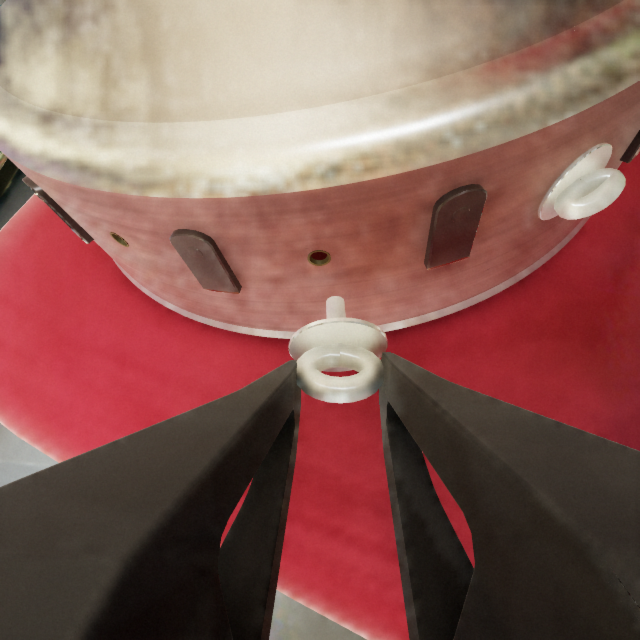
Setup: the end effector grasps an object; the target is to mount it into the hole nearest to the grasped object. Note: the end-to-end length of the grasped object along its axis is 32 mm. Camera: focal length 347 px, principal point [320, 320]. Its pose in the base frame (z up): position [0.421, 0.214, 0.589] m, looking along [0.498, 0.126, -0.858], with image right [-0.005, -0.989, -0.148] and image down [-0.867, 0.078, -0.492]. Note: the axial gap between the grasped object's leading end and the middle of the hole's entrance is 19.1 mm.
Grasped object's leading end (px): [335, 301]
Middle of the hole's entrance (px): [319, 258]
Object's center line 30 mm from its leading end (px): [341, 395]
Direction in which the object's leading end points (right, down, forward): [-0.02, -0.82, 0.57]
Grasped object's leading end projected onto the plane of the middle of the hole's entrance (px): [333, 252]
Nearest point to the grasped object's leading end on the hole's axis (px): [319, 307]
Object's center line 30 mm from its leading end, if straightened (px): [338, 399]

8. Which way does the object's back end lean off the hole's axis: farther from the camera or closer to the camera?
Closer

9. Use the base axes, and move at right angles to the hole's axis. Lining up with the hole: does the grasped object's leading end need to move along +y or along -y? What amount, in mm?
+y, 5 mm

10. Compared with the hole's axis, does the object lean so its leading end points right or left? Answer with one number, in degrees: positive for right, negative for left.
-1

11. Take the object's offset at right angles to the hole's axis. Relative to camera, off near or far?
Near

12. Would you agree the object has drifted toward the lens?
Yes

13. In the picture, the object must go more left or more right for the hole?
More left

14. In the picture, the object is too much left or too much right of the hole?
Too much right

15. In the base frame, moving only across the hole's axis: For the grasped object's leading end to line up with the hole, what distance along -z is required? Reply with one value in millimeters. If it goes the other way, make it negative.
2

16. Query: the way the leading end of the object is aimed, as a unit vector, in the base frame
[1.00, 0.03, -0.08]

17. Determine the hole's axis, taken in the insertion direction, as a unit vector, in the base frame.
[1.00, 0.00, 0.00]
